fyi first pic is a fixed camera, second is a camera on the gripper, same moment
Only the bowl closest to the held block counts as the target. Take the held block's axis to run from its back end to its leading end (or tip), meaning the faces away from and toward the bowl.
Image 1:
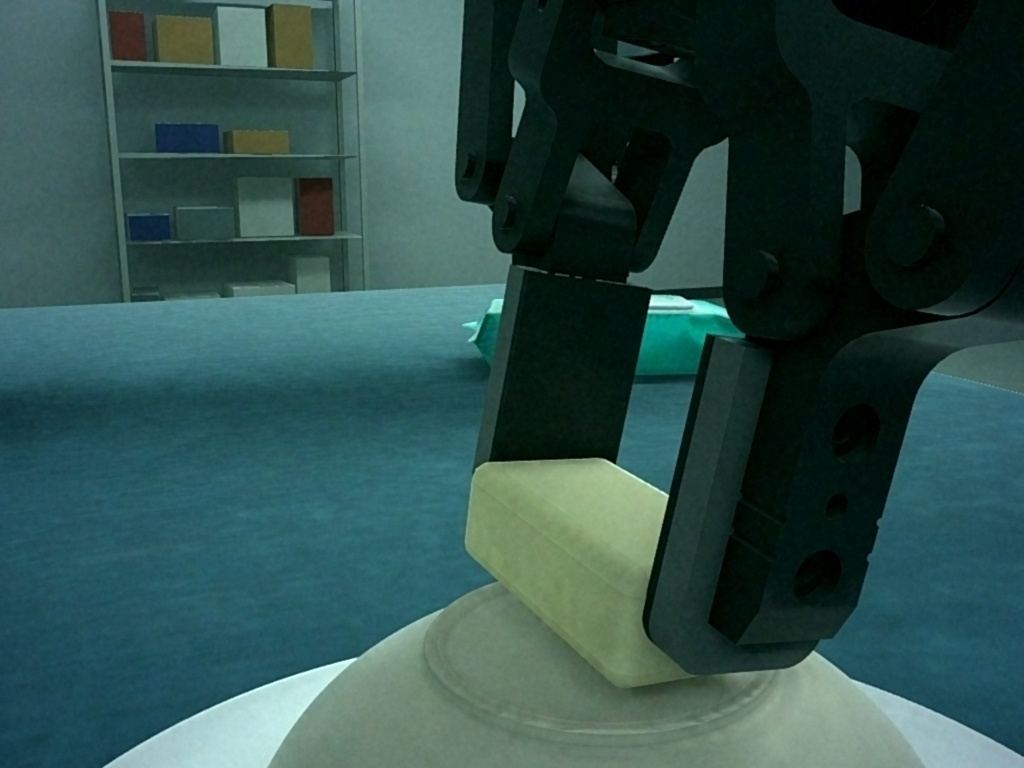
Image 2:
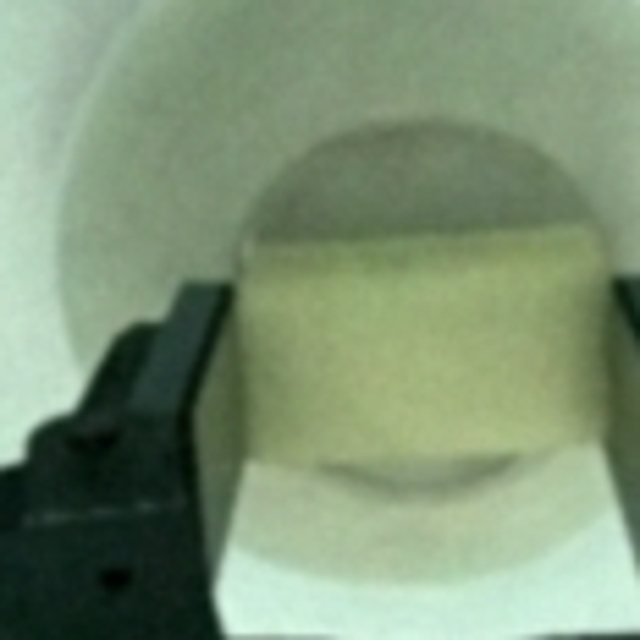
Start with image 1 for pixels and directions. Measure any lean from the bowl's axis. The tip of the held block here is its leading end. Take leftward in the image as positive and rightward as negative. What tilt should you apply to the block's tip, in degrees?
-7°
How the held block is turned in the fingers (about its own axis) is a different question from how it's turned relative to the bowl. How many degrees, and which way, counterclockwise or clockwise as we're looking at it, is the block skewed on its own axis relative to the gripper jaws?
3 degrees counterclockwise
